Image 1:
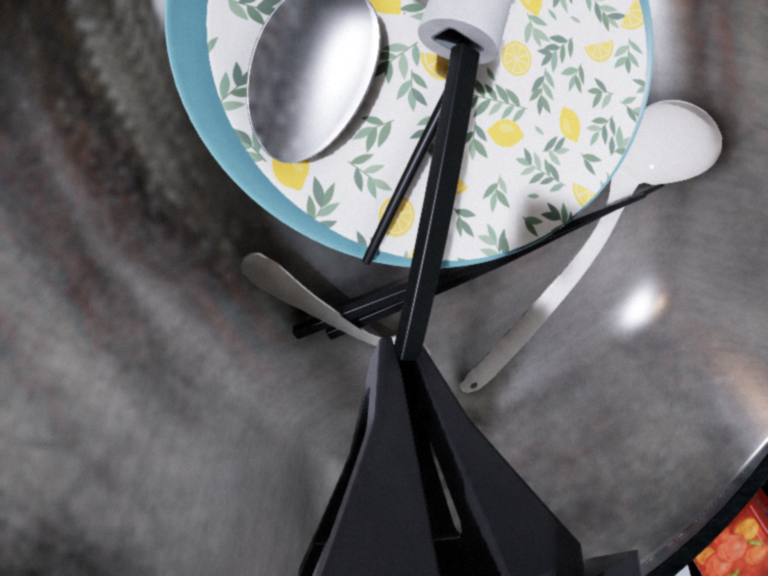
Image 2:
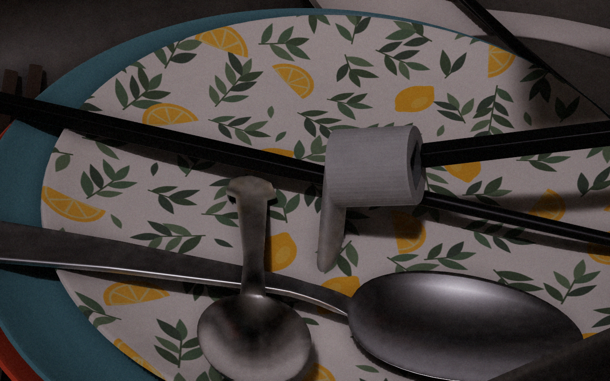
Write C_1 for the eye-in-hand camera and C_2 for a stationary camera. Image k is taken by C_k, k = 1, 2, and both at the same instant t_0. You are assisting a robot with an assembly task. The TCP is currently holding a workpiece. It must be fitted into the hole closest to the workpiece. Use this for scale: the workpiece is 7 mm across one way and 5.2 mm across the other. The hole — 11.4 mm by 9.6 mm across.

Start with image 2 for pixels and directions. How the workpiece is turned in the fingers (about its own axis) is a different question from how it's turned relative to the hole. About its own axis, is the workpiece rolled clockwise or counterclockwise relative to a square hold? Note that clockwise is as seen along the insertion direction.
clockwise

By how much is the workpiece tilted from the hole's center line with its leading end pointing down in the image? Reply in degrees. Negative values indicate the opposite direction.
4

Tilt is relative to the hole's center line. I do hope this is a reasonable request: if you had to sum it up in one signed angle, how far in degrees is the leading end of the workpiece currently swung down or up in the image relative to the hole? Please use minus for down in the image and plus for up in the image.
-4°

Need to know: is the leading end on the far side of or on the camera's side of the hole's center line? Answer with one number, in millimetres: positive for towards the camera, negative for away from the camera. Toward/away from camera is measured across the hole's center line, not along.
-1.0

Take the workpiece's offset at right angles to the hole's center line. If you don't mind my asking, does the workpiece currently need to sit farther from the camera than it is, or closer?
closer

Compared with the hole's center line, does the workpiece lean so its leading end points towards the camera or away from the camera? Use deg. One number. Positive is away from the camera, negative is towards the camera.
-6

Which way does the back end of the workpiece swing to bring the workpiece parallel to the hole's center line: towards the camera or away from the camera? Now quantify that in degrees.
towards, 6°

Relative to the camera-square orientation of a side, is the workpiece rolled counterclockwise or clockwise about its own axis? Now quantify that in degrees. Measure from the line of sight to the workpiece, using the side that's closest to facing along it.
counterclockwise, 27°
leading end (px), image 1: (465, 48)
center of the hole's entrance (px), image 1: (457, 43)
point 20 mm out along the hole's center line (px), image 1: (438, 101)
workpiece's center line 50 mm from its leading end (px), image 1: (435, 220)
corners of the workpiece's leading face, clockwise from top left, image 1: (450, 46), (462, 41), (481, 52), (468, 56)
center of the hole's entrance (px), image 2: (416, 165)
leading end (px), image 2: (421, 155)
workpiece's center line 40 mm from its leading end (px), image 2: (562, 138)
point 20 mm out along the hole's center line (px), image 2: (485, 162)
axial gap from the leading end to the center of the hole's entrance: 1.3 mm
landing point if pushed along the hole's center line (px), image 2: (416, 156)
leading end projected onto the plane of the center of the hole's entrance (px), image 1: (467, 45)
